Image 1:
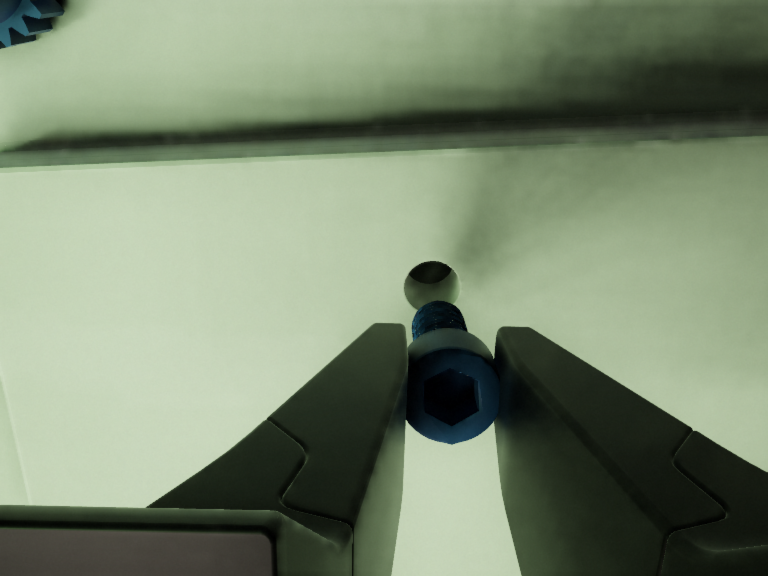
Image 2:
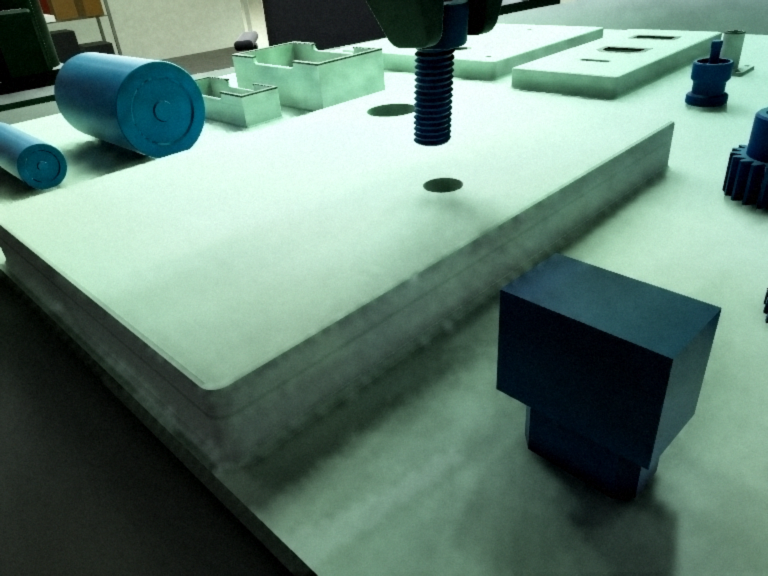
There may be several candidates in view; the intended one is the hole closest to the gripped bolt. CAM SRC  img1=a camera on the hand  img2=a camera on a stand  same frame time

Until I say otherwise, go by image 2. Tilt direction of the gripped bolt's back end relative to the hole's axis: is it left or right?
Right
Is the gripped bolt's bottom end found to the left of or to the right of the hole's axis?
Left
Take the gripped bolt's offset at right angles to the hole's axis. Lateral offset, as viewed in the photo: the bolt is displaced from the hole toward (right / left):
Left
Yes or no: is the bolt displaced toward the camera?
No
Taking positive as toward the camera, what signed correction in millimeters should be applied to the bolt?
+1.2 mm
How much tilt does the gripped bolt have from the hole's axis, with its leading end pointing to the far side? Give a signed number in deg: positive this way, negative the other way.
3.4
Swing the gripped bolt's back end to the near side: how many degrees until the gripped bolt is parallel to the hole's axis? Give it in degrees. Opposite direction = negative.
-3.4
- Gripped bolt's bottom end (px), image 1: (438, 324)
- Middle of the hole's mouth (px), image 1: (432, 287)
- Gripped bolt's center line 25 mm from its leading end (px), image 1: (448, 387)
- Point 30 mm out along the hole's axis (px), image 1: (441, 367)
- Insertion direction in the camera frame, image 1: [0.01, -0.35, 0.94]
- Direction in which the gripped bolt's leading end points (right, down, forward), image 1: [0.01, -0.27, 0.96]
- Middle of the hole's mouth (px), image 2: (442, 184)
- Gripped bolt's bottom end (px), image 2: (432, 140)
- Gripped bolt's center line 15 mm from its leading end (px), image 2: (434, 70)
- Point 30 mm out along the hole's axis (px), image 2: (439, 44)
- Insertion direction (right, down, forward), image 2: [0.08, 0.86, 0.51]
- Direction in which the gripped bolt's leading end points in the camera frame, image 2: [0.02, 0.83, 0.56]
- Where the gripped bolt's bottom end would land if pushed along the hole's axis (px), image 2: (433, 183)
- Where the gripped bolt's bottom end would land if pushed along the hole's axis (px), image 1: (435, 301)
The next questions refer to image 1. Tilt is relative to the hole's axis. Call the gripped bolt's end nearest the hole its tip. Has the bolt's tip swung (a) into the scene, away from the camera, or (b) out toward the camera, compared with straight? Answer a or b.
a
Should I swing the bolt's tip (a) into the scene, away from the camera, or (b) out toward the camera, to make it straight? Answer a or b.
b
